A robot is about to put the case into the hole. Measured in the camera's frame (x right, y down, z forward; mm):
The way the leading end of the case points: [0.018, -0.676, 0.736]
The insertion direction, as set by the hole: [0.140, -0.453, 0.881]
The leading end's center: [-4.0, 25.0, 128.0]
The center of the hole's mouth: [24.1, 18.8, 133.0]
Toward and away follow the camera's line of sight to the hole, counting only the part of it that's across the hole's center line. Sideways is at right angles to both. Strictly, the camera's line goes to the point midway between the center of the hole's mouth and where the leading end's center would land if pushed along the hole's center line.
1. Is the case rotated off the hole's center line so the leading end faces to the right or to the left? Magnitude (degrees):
8° left
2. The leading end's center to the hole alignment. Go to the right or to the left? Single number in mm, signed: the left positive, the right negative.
-26.6
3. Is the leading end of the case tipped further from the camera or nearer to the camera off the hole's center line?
Nearer
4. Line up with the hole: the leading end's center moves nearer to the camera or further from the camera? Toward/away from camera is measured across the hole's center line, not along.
Nearer
